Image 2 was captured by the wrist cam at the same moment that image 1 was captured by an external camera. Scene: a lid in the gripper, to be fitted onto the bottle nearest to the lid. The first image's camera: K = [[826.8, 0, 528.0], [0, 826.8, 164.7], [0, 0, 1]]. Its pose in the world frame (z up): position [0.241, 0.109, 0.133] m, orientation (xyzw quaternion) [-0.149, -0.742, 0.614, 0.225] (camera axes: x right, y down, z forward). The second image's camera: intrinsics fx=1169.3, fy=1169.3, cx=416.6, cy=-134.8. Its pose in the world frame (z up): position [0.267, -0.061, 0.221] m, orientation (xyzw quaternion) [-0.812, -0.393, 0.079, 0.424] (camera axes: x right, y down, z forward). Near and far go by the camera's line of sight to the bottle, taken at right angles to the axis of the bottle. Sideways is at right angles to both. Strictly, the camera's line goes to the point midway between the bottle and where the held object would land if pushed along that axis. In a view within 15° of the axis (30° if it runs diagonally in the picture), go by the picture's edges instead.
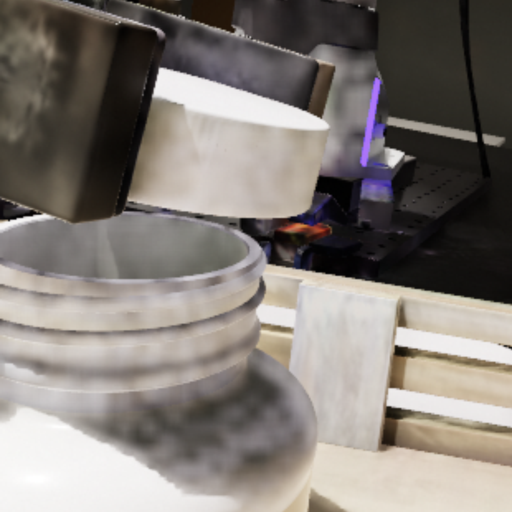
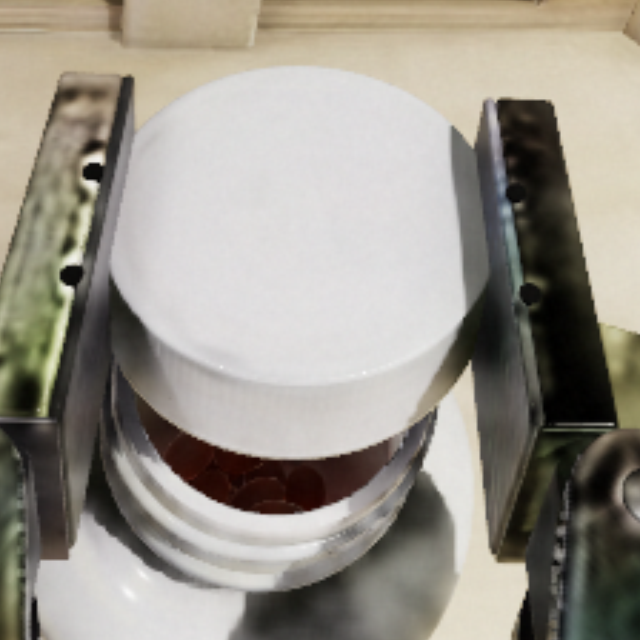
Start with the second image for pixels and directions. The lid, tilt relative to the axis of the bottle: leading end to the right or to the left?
right
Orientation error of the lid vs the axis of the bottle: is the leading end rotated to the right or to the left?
right
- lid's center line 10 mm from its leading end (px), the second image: x=303, y=212
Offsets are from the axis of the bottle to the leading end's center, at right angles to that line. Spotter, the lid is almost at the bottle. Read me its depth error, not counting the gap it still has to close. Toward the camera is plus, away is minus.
-4 mm
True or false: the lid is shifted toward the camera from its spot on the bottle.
False
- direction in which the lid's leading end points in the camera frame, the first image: [-0.28, 0.96, 0.08]
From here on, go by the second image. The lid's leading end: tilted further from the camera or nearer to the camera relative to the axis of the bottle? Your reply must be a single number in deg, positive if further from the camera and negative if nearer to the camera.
-5.8
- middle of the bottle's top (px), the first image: x=130, y=243
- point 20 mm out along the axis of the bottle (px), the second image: x=305, y=258
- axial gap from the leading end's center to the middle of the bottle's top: 11 mm
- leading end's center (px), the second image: x=297, y=276
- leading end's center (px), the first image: x=159, y=171
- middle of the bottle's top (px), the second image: x=279, y=357
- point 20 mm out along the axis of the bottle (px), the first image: x=142, y=96
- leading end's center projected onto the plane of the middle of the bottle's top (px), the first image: x=152, y=248
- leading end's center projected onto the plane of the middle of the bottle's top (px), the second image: x=283, y=327
